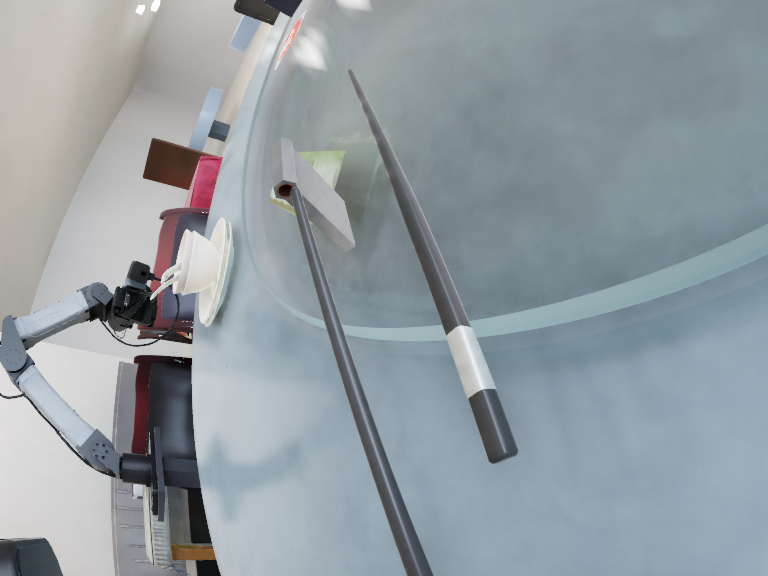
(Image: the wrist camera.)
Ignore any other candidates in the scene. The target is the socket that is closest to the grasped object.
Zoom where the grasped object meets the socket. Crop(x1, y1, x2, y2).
crop(230, 140, 330, 240)
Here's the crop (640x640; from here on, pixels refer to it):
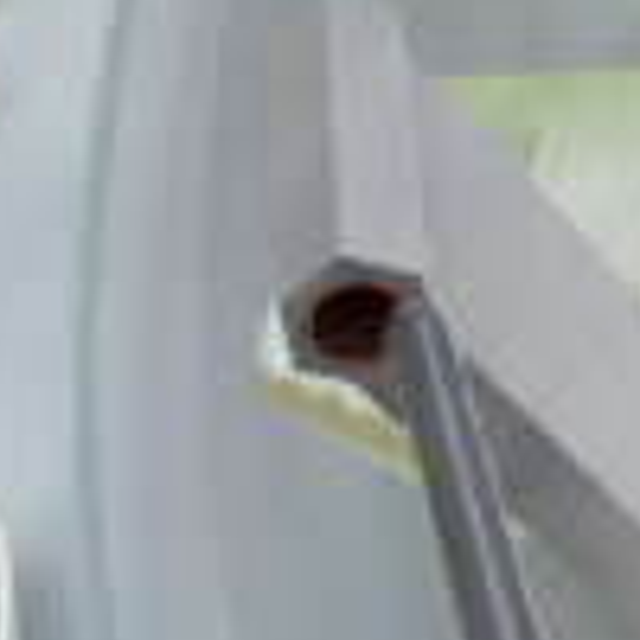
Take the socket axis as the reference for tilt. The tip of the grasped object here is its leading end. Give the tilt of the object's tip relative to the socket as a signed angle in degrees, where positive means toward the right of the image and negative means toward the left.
-7°
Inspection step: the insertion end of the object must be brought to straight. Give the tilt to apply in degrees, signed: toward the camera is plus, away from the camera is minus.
-10°
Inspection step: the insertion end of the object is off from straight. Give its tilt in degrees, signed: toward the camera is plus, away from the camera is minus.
10°
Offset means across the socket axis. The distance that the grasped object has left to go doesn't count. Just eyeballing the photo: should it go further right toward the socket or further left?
It should go further left.
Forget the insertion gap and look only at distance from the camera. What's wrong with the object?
Too close to the camera.
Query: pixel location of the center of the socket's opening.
[357, 323]
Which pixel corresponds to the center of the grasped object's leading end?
[412, 316]
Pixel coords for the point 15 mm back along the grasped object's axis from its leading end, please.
[457, 480]
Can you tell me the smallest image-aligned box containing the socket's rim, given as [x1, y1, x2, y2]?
[310, 285, 404, 361]
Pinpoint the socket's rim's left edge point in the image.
[309, 329]
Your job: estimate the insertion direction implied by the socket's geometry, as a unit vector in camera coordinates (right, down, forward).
[-0.23, -0.77, 0.60]
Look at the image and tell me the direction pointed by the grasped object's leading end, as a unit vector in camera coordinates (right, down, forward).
[-0.32, -0.84, 0.44]
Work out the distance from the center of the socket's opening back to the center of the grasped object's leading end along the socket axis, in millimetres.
1.2
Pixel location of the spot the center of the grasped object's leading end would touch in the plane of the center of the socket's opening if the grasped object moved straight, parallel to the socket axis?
[411, 306]
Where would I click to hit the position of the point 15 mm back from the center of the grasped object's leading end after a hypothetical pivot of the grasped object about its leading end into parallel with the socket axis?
[428, 456]
